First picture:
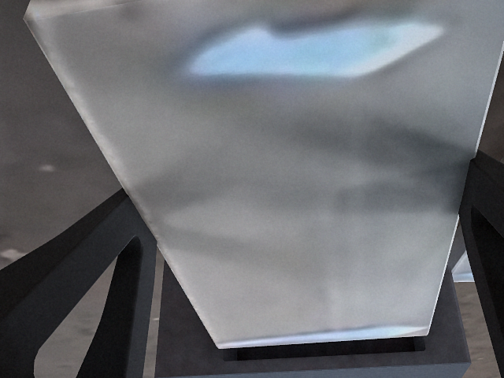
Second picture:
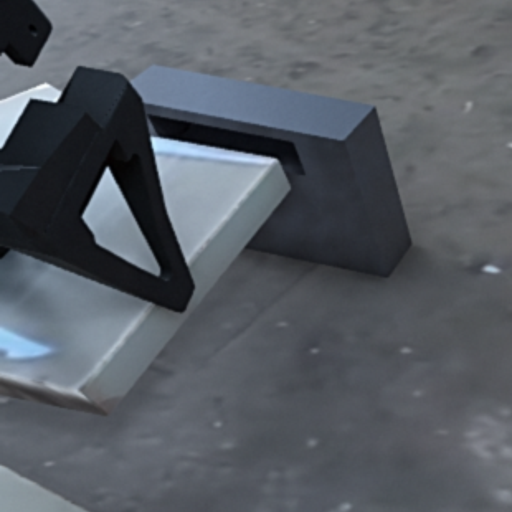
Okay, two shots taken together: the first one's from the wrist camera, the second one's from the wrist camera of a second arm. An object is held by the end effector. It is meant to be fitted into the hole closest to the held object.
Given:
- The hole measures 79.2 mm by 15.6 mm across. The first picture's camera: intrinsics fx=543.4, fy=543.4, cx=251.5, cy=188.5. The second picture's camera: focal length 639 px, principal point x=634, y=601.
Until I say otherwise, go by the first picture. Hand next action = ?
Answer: Tilt the object's rear end 3.7° to the near side, pivoting on its leading end. Shift the object 0.05 cm to the near side. Then guide it straight in.
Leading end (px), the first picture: x=317, y=324
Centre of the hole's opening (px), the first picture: x=320, y=336
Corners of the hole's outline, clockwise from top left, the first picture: x=223, y=323, x=419, y=311, x=426, y=350, x=222, y=361
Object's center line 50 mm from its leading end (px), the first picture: x=306, y=263
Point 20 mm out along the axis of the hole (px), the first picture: x=317, y=320
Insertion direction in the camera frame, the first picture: [0.16, 0.52, 0.84]
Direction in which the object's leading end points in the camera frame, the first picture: [0.17, 0.58, 0.80]
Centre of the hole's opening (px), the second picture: x=227, y=145
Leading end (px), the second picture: x=213, y=159
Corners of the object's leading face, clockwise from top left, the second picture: x=131, y=130, x=278, y=158, x=292, y=188, x=151, y=161
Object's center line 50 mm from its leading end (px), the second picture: x=156, y=223
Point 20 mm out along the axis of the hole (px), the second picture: x=204, y=165
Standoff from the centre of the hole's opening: 1.32 cm
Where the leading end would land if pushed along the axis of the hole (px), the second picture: x=227, y=146
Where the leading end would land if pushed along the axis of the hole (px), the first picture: x=319, y=335
